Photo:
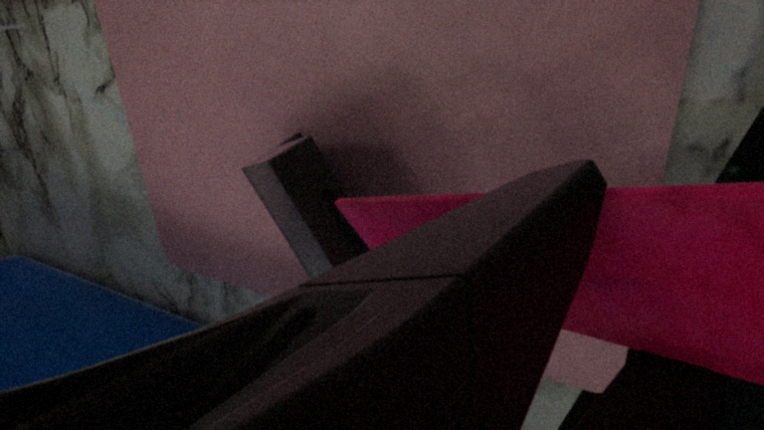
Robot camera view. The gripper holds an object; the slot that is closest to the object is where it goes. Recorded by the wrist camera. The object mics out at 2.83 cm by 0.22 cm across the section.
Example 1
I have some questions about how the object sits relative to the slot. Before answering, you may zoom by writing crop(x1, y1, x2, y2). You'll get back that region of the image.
crop(240, 30, 640, 430)
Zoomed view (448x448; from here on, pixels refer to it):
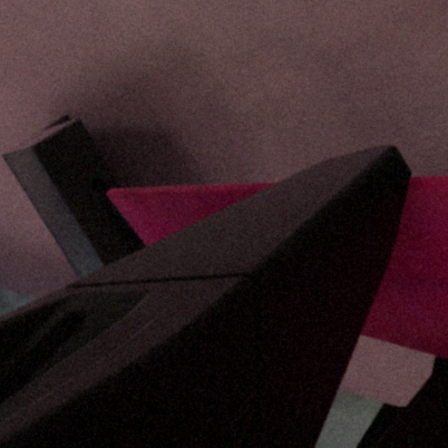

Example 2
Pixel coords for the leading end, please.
(144, 236)

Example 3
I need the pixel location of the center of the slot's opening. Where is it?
(122, 226)

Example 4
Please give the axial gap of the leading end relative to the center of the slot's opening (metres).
0.0244

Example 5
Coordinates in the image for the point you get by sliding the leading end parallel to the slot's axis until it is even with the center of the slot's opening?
(111, 230)

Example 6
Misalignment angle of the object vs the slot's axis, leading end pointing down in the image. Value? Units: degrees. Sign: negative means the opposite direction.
+1

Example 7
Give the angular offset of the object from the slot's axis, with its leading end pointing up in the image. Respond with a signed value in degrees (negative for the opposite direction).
-1

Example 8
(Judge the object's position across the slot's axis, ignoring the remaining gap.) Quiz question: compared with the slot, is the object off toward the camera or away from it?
Toward it

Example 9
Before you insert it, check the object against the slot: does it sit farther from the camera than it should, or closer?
Closer

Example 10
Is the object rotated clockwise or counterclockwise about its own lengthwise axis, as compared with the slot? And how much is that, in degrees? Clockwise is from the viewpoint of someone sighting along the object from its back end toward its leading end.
8 deg counterclockwise

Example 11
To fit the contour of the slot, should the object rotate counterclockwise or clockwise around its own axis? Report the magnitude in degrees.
8 deg clockwise
